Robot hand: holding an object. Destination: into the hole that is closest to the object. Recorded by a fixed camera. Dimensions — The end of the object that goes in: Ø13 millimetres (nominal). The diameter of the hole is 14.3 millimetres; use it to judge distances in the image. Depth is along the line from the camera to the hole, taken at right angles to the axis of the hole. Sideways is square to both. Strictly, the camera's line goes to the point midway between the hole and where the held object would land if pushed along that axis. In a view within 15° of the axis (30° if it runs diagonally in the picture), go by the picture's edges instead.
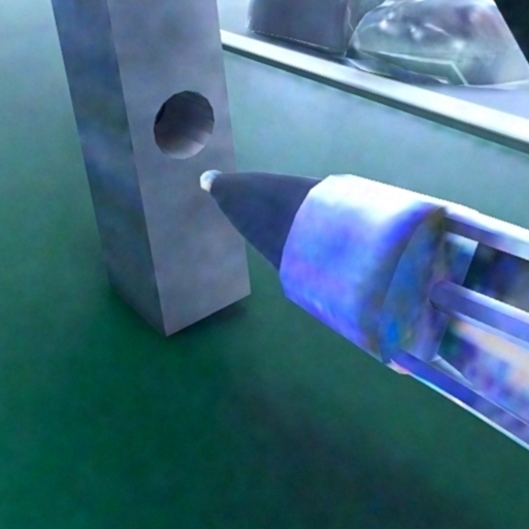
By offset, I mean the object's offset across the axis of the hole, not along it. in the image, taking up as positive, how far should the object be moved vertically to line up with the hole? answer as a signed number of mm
+7 mm

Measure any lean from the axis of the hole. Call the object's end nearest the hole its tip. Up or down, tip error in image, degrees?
Down 2°

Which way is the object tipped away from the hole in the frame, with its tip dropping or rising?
dropping

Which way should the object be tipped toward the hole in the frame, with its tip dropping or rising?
rising

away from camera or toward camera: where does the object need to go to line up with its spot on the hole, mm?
away from camera, 5 mm

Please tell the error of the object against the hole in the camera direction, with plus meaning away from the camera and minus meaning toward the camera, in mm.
-5 mm
